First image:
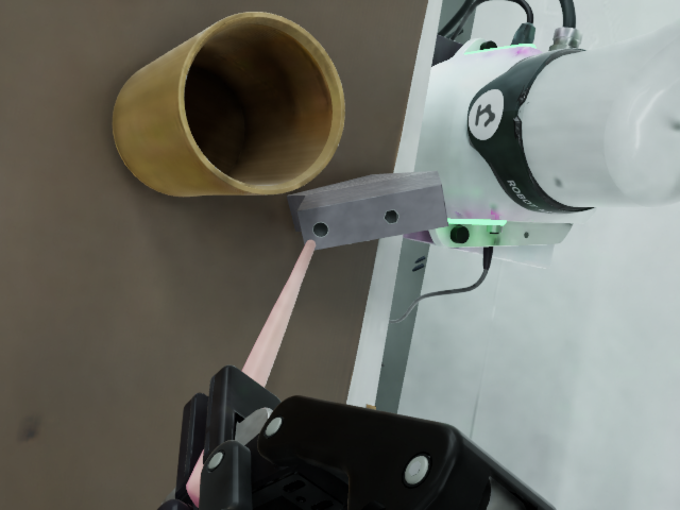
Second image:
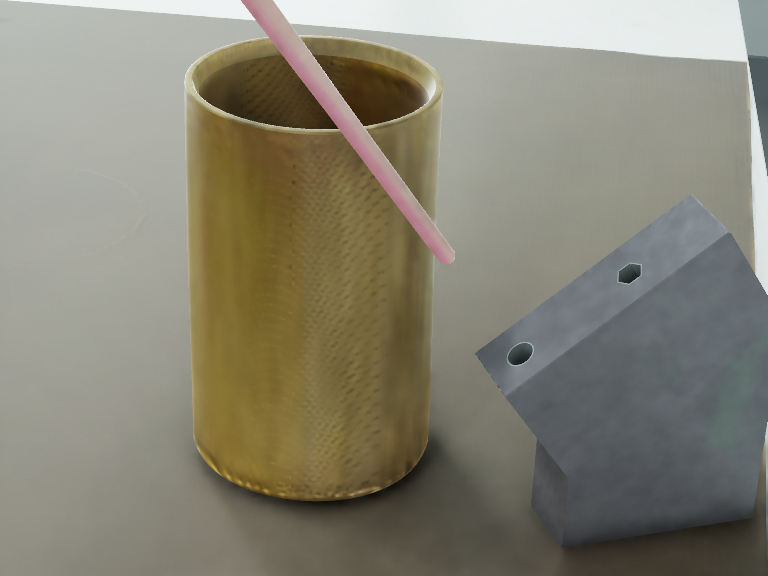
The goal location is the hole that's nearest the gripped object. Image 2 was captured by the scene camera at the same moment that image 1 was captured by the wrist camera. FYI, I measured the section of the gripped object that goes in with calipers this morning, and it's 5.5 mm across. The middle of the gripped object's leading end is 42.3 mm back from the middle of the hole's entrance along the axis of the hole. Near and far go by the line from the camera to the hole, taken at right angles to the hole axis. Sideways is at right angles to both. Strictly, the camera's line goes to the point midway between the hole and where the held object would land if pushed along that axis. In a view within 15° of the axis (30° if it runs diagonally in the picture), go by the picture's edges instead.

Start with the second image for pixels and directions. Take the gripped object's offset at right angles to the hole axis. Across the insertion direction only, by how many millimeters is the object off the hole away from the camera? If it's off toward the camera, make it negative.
+3 mm
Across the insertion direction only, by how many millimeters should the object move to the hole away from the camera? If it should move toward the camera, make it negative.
-3 mm
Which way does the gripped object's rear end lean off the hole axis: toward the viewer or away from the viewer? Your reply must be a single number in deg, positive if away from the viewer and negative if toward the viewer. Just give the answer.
1
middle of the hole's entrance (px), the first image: x=320, y=229
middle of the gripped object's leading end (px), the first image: x=311, y=244
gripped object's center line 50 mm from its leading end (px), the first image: x=298, y=272
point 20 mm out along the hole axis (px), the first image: x=317, y=238
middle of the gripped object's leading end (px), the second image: x=449, y=260
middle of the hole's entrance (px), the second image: x=520, y=353
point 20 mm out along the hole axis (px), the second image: x=489, y=313
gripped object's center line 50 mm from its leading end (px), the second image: x=361, y=141
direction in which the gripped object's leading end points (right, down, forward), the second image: [0.50, 0.63, 0.59]
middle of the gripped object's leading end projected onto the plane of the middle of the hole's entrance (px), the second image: x=515, y=348
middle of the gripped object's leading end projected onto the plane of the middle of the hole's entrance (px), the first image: x=319, y=224
